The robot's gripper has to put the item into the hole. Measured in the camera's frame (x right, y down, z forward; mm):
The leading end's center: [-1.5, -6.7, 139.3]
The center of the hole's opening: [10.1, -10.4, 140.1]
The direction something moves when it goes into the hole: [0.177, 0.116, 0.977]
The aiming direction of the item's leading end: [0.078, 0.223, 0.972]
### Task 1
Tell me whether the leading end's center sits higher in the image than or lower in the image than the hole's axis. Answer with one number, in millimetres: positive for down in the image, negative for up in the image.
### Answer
4
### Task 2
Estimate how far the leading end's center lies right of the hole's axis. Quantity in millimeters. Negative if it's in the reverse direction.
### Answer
-11
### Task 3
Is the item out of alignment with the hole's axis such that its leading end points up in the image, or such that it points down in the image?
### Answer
down
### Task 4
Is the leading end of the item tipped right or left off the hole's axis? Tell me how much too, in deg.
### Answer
left, 6°
